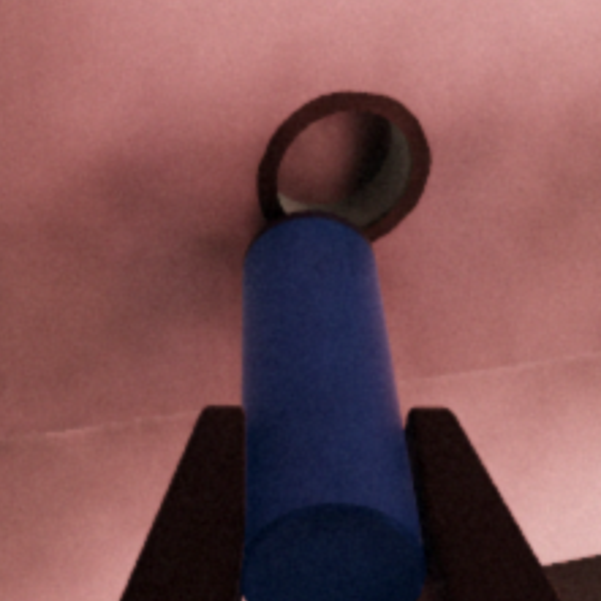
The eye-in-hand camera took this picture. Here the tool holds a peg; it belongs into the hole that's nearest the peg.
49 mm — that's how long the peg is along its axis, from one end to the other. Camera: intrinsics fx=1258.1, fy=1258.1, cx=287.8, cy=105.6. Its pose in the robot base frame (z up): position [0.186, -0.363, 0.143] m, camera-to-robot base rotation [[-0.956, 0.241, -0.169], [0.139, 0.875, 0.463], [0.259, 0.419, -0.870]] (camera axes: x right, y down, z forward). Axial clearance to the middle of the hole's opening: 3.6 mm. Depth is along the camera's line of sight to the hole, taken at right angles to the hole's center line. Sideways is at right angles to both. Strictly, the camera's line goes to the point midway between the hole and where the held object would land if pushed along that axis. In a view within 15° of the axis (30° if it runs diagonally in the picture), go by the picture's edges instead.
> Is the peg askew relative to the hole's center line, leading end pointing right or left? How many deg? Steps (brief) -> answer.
Leading end at (309, 265)
30 mm back along its center line: (320, 428)
If it were straight, that would be at (391, 425)
The difference has a component of 62.6 px left
At about 10.09 px/mm, that's 62.6 / 10.09 = 6.2 mm
Its tail end leans asin(6.2 / 30) = 12° that way, so its leading end points right
Final answer: right, 12°
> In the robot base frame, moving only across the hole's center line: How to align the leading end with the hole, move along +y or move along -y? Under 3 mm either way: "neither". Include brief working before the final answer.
Move right ≈ 9.2 mm, along [-0.95, -0.31, 0.00]
Move to the far side ≈ -6.3 mm, along [-0.31, 0.95, 0.00]
y: 9.2 × -0.31 + -6.3 × 0.95 = -8.8 mm
Final answer: -y
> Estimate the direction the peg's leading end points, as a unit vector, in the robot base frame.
[-0.23, 0.05, -0.97]
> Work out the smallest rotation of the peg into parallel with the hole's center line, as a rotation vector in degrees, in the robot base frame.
[-3, -13, 0]
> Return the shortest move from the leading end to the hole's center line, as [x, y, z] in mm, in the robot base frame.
[-6.9, -8.8, 0.0]
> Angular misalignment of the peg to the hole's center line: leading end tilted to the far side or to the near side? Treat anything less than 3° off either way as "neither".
far side
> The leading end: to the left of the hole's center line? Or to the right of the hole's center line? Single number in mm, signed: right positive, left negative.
-9.2
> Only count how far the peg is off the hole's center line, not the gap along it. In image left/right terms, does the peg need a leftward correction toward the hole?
No
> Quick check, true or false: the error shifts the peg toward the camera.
False
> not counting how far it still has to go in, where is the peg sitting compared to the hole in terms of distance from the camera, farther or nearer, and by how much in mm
farther, 6.3 mm
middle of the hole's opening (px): (345, 174)
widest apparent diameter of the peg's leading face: 133 px
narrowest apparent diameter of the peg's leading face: 112 px
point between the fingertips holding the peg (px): (308, 433)
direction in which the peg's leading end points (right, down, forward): [-0.02, -0.42, 0.91]
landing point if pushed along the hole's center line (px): (301, 249)
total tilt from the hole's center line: 14°
